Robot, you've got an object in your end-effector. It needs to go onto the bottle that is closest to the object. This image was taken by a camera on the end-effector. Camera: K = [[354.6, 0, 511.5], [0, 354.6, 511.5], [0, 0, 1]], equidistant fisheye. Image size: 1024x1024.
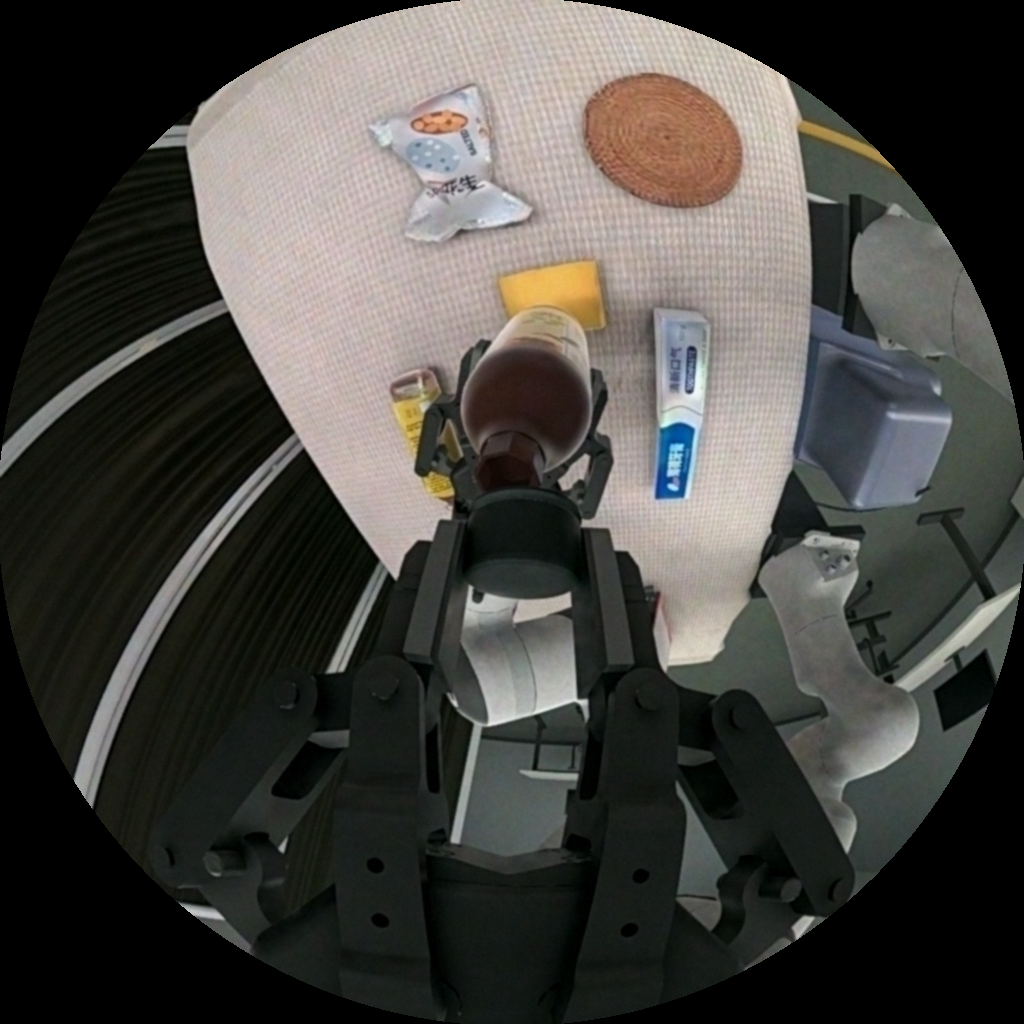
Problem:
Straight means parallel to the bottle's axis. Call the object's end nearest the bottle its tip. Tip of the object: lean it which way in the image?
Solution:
Right
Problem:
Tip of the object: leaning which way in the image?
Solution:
Left
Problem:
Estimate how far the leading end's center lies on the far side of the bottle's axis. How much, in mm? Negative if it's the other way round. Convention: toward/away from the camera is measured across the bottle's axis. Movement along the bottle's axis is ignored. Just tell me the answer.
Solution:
-12.4
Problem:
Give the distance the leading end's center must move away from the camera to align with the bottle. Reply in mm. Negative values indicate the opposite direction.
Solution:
12.4
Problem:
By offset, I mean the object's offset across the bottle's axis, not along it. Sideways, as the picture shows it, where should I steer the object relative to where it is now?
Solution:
Further left
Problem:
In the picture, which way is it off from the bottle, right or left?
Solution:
right
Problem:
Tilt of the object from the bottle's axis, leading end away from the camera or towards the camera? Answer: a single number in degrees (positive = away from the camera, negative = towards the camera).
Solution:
-15
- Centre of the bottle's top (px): (506, 479)
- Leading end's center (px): (524, 518)
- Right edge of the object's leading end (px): (579, 524)
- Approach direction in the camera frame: [0.14, -0.68, 0.72]
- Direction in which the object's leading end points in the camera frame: [0.07, -0.86, 0.51]
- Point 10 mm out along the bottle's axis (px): (502, 497)
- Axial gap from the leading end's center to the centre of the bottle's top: 29.8 mm
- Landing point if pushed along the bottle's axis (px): (535, 454)
